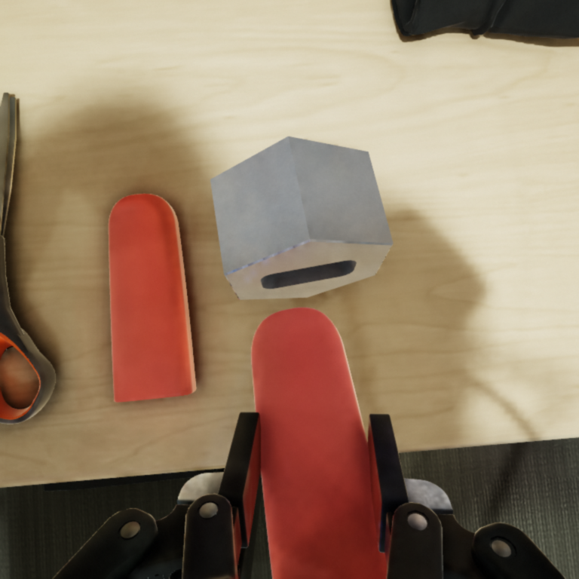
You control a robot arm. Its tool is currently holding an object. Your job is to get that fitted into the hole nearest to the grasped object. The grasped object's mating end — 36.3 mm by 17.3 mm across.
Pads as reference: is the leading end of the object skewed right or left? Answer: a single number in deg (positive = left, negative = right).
10
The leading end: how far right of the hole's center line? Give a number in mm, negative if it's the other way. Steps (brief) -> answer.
Leading end at (290, 311), hole at (308, 275)
Gap along the axis ≈ 13.3 mm
Pushed straight in, it lands at (285, 280)
Its miss has a component of 23.9 px left
Scale that way ≈ 2.42 px/mm
Offset = 23.9 / 2.42 = 9.9 mm
=> -9.9
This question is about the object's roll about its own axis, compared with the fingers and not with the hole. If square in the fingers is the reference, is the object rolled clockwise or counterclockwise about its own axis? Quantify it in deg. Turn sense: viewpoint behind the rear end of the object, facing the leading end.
7° counterclockwise
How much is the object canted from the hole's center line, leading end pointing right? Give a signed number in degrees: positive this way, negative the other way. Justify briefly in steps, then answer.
Leading end at (290, 311)
50 mm back along its center line: (312, 440)
If it were straight, that would be at (315, 440)
The difference has a component of 2.7 px left
At about 2.68 px/mm, that's 2.7 / 2.68 = 1.0 mm
Its rear end leans asin(1.0 / 50) = 1° that way, so its leading end points right
=> 1
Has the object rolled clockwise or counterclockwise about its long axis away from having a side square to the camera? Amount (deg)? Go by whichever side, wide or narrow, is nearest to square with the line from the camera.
9° counterclockwise
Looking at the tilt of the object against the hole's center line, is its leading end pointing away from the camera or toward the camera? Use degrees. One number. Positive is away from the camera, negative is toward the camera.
-1
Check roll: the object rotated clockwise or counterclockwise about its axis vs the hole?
Counterclockwise
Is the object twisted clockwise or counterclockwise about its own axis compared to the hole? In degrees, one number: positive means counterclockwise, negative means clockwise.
10
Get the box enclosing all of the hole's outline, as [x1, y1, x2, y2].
[259, 258, 358, 290]
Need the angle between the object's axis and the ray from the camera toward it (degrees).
78
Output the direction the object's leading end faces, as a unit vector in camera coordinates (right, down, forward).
[-0.16, -0.95, 0.25]
